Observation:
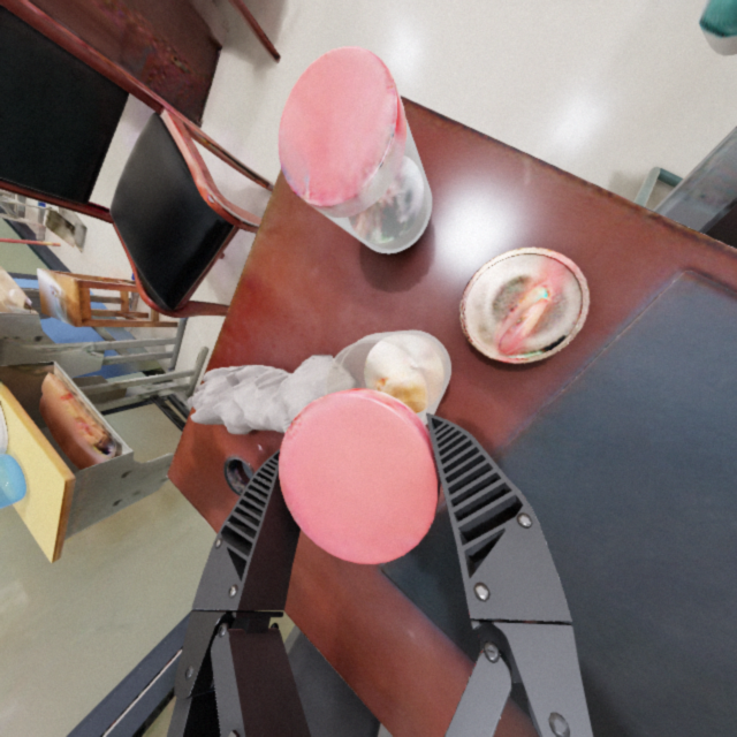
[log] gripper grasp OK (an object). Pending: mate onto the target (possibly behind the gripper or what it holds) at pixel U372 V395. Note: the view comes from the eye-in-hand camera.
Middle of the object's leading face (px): [362, 464]
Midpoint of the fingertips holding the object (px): [361, 423]
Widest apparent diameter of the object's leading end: 158 px
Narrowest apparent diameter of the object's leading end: 137 px
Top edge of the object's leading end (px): [365, 388]
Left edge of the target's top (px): [324, 390]
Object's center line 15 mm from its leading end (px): [350, 477]
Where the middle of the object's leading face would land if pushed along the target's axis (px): [383, 437]
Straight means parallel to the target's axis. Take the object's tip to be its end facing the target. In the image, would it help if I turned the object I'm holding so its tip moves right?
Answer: Yes
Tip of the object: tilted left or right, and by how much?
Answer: Left by 4°
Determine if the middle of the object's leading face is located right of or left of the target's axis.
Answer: Right
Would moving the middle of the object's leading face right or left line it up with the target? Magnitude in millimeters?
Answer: Left, 7 mm
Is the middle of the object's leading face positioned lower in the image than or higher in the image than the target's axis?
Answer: Lower
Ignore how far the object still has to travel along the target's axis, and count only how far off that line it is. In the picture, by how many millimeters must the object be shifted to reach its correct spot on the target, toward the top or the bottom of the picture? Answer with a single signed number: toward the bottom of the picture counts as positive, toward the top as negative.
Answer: -25 mm
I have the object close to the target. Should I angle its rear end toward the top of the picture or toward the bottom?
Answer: Bottom
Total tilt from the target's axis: 9°
